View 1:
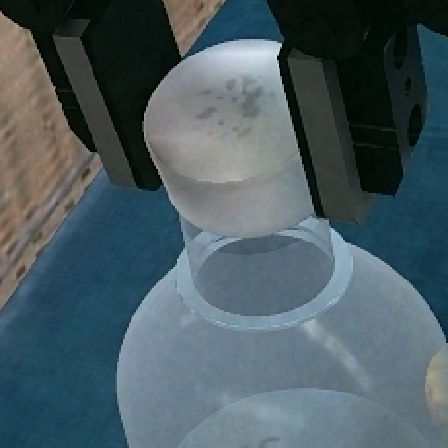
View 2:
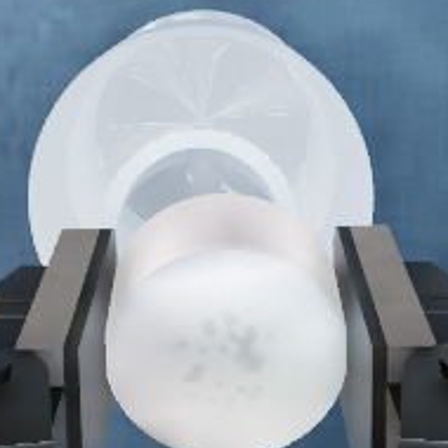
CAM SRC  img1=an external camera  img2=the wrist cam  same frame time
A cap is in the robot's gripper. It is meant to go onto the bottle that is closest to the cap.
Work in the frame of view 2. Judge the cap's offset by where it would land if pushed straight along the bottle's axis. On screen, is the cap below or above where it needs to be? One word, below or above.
below

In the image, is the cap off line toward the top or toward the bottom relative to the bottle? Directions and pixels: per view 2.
Toward the bottom

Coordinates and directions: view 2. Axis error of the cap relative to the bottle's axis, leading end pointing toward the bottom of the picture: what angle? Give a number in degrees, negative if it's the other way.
-15.1

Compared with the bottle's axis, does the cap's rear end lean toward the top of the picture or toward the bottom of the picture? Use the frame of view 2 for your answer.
down

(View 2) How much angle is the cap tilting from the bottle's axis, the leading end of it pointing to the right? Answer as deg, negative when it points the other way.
+0.1
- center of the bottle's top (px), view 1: (262, 266)
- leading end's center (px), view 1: (254, 163)
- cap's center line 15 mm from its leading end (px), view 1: (233, 106)
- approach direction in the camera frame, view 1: [0.24, 0.82, 0.53]
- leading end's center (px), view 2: (224, 295)
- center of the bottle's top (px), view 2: (199, 228)
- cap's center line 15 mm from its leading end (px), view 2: (226, 359)
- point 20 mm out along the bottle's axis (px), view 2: (198, 258)
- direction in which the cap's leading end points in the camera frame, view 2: [0.01, -0.28, 0.96]
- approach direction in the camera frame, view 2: [0.01, -0.02, 1.00]
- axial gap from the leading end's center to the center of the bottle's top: 26 mm
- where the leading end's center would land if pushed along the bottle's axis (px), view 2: (222, 250)
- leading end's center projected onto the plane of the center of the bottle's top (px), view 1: (273, 282)
